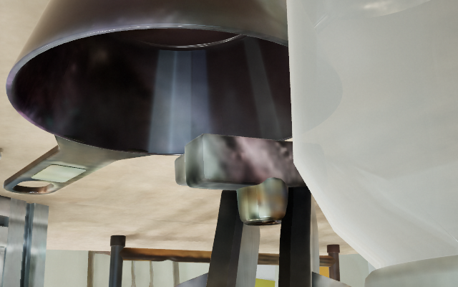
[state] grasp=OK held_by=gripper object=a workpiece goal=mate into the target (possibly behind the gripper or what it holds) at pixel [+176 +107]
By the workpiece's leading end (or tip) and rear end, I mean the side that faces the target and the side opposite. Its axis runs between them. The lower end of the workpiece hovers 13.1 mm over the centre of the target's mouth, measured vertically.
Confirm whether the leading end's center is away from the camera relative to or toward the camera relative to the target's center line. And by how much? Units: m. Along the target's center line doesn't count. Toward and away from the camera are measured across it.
0.0008 m toward
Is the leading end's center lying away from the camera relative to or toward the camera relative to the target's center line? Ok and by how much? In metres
0.0008 m toward
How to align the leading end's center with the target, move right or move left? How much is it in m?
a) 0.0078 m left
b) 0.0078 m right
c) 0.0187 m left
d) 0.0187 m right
c
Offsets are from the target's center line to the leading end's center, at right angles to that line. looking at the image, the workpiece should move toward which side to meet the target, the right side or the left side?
the left side
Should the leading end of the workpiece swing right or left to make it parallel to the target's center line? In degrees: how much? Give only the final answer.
3° right
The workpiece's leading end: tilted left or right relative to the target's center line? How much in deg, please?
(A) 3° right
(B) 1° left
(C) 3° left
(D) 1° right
C
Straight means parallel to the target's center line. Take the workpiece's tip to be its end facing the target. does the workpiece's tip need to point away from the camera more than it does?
yes
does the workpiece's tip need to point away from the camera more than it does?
yes
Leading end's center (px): [245, 150]
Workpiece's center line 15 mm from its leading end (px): [250, 205]
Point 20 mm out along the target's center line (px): [176, 177]
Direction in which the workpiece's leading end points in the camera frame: [-0.08, -0.96, 0.27]
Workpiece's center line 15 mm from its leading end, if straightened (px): [247, 205]
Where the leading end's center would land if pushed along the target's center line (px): [243, 105]
